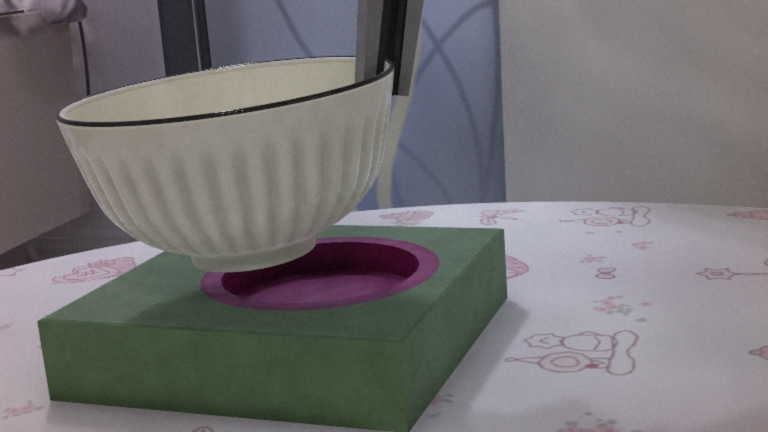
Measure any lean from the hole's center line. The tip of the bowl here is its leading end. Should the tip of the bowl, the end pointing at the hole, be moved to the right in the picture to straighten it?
No
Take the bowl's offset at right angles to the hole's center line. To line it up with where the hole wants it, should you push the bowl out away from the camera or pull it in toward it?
Push out
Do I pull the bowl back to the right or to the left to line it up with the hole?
right
